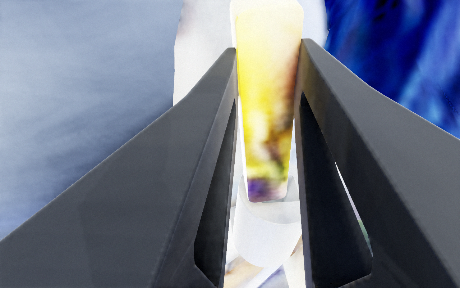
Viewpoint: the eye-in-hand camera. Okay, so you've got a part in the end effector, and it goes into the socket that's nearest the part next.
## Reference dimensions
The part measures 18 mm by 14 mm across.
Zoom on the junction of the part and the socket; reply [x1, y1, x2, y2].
[170, 50, 380, 260]
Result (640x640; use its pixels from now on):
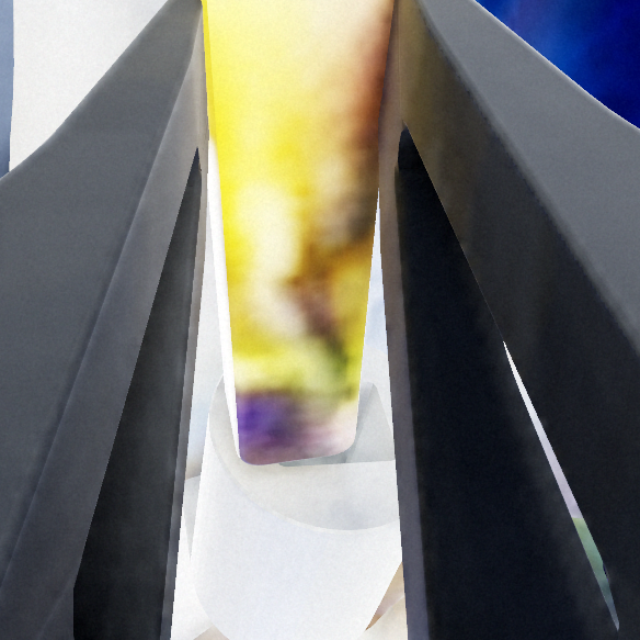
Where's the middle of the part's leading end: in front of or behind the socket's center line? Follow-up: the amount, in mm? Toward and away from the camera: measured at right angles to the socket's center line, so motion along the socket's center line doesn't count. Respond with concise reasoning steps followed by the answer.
Leading end at (288, 426), socket at (328, 422)
Gap along the axis ≈ 4.2 mm
Pushed straight in, it lands at (284, 441)
Its miss has a component of 30.9 px toward the viewer
Scale that way ≈ 5.02 px/mm
Offset = 30.9 / 5.02 = 6.2 mm
=> 6.2 mm in front
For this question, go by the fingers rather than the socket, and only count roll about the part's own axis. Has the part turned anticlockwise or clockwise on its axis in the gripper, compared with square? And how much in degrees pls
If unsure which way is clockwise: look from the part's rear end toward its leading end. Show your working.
Across its leading end, its midline runs from (237, 433) to (339, 419)
Square in the fingers, that would run from (236, 425) to (340, 426)
So it's rolled about 11° anticlockwise
=> 11 degrees anticlockwise
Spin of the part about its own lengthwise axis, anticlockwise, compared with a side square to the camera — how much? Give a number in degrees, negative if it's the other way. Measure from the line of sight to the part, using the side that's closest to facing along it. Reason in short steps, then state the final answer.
Across its leading end, its midline runs from (237, 433) to (339, 419)
Square to the camera, that would run from (236, 425) to (340, 427)
So it's rolled about 11° anticlockwise
=> +11
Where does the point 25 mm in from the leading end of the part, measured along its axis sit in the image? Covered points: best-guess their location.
(288, 317)
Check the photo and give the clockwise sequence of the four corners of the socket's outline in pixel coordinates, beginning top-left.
(261, 386), (374, 381), (400, 460), (277, 467)
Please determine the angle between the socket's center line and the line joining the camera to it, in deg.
37
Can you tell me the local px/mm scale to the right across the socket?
6.2
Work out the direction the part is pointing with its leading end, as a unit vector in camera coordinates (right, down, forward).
[0.09, 0.71, 0.70]
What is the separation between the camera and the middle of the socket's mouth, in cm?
14.1 cm
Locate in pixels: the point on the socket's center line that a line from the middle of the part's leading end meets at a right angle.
(333, 407)
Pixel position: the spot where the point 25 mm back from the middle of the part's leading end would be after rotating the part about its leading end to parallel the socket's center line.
(314, 319)
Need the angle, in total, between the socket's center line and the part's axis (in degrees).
8
